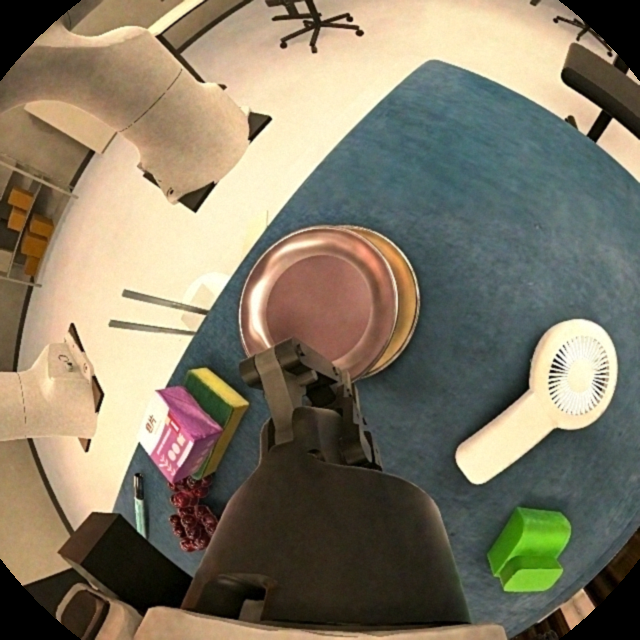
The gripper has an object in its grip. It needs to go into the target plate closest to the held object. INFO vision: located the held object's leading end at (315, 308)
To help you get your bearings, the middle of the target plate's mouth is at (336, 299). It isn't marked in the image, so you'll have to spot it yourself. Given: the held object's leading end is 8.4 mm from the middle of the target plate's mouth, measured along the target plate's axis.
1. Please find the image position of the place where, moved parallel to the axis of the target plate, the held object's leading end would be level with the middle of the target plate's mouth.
(318, 309)

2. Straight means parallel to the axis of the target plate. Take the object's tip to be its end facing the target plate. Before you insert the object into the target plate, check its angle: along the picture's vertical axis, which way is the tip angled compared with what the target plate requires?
Down

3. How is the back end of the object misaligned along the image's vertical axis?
Tilted up

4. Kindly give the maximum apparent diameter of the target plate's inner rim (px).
153 px

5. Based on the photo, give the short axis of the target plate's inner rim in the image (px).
146 px

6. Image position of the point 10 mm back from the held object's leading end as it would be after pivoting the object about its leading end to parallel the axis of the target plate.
(311, 306)

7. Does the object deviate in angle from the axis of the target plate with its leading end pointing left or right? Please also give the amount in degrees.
Right, 3.2 degrees

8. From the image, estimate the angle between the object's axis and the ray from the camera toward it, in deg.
24.6 degrees

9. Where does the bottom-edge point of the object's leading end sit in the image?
(313, 375)

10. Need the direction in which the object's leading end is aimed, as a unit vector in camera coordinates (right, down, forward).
[0.35, 0.16, 0.92]

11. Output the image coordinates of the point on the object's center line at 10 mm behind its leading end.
(310, 305)

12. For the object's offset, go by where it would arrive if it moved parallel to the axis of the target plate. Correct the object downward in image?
No
